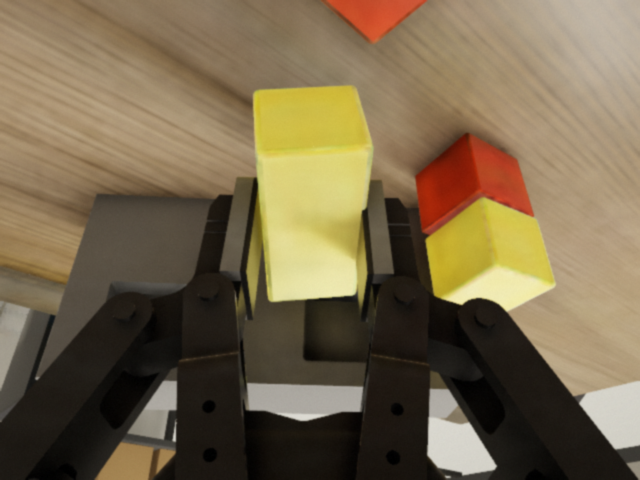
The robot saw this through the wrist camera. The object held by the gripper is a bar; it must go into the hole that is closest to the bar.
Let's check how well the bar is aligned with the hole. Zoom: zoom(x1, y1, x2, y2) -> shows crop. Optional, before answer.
zoom(80, 10, 440, 370)
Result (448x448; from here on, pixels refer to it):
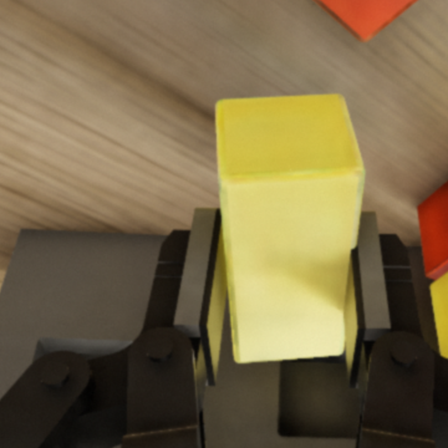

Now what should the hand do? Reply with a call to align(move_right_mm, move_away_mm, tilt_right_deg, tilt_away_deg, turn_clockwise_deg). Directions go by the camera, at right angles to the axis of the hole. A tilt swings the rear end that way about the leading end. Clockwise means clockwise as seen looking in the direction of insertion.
align(15.6, -6.7, 3, -8, 7)

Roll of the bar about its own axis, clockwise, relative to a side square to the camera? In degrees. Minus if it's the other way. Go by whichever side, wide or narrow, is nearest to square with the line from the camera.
-6

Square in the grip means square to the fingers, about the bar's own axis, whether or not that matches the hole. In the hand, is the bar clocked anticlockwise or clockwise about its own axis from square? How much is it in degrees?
7° anticlockwise

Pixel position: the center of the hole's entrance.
[328, 391]

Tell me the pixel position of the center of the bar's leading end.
[284, 319]

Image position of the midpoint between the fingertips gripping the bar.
[285, 254]

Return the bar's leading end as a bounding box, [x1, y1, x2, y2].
[229, 278, 344, 366]

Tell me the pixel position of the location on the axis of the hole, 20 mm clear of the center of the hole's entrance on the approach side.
[334, 360]

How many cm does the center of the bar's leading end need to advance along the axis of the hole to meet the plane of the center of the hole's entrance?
2.72 cm

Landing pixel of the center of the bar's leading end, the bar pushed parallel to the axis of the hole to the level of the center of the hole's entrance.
[281, 364]

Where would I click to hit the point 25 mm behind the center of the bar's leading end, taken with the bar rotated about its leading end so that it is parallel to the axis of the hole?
[288, 267]

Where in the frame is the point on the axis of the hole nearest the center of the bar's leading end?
[337, 348]
